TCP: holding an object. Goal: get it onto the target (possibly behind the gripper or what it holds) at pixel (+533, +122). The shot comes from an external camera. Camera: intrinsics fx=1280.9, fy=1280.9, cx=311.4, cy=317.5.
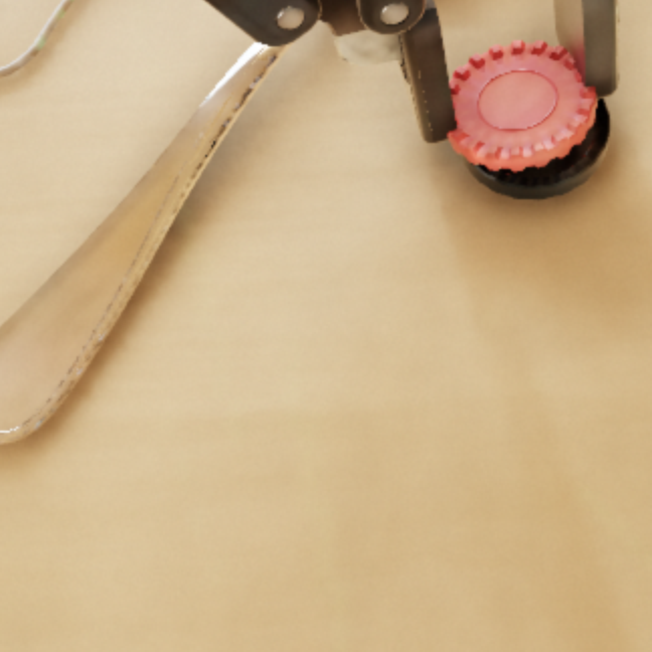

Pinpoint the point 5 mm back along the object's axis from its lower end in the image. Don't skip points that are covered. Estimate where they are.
[516, 96]
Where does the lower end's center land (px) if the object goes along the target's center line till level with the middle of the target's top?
[518, 121]
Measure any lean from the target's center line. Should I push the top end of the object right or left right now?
Right
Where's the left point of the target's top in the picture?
[456, 123]
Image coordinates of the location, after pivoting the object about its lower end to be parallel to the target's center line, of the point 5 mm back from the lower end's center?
[519, 98]
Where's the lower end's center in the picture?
[519, 112]
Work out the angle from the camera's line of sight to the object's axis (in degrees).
42°
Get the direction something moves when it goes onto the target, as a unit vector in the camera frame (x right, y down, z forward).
[0.14, 0.43, 0.89]
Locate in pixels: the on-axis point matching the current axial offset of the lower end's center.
[533, 113]
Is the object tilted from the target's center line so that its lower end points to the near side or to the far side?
near side
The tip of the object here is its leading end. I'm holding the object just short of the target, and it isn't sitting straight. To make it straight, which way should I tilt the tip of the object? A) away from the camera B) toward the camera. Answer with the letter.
A
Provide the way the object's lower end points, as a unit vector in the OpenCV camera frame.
[0.24, 0.53, 0.81]
